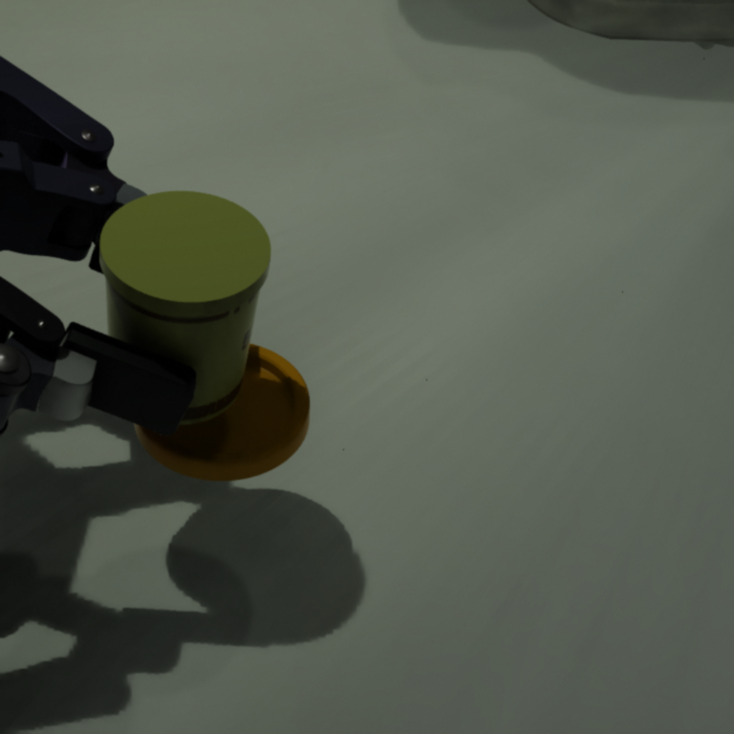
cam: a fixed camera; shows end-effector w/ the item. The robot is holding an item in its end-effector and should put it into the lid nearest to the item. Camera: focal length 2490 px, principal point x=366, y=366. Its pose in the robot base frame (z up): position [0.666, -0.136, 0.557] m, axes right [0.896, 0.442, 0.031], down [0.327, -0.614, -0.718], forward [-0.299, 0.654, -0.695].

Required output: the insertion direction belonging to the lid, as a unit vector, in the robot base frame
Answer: [0.00, 0.00, -1.00]
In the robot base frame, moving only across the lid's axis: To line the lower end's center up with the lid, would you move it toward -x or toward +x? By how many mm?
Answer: +x, 11.6 mm
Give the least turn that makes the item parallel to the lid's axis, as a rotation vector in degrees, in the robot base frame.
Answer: [3, -3, 0]
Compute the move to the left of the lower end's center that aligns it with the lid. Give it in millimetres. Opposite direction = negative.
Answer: -12.9
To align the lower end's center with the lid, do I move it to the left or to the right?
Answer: right
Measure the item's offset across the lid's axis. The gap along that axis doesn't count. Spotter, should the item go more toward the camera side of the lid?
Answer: Yes
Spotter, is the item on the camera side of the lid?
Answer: No
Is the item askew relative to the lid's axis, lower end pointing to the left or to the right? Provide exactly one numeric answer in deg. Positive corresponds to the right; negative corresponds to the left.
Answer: -4
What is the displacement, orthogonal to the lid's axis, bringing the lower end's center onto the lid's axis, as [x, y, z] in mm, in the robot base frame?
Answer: [11.6, 5.7, 0.0]
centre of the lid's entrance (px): x=221, y=399
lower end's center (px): x=175, y=381
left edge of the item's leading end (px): x=109, y=379
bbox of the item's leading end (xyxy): [109, 336, 241, 427]
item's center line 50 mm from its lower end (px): x=184, y=246
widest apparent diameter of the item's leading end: 132 px
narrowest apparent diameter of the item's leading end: 90 px
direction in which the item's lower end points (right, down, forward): [-0.10, 0.73, 0.68]
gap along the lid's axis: 6.9 mm
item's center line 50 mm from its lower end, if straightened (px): x=171, y=248
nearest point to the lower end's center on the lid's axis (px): x=221, y=382
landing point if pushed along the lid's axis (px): x=176, y=398
